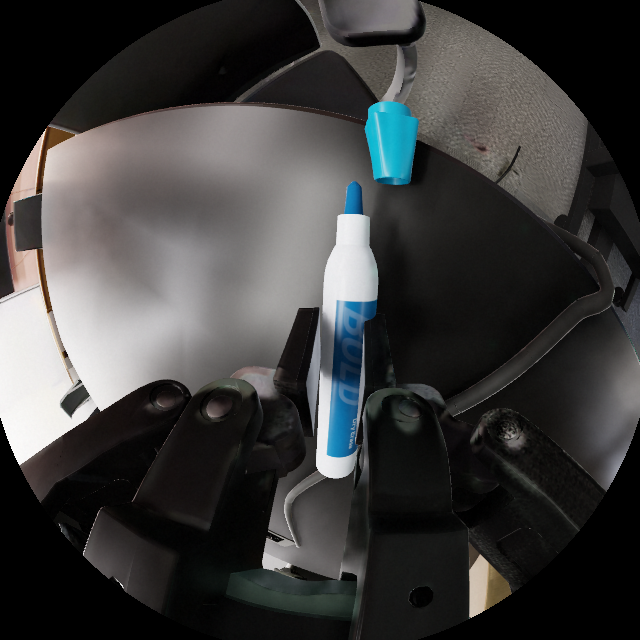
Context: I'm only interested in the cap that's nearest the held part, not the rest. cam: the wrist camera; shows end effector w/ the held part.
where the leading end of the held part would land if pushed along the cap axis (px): x=354, y=176
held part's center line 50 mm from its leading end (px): x=347, y=333
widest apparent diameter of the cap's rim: 32 px
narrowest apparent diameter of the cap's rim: 7 px
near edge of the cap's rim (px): x=393, y=177
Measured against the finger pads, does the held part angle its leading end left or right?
right
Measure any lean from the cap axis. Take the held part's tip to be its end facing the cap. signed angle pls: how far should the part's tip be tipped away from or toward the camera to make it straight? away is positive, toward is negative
-7°
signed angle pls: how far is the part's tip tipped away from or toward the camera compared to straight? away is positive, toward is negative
+7°
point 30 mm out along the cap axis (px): x=389, y=266
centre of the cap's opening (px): x=392, y=181
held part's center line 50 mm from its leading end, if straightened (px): x=350, y=326
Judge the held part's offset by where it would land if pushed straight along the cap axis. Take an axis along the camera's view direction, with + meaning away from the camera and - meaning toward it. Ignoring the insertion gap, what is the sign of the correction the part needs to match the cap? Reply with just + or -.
+
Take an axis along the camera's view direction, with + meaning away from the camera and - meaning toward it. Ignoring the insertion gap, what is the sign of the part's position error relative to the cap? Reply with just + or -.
-
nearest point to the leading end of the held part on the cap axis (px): x=392, y=186
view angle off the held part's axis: 71 degrees
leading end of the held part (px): x=354, y=181
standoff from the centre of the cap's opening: 0.2 cm
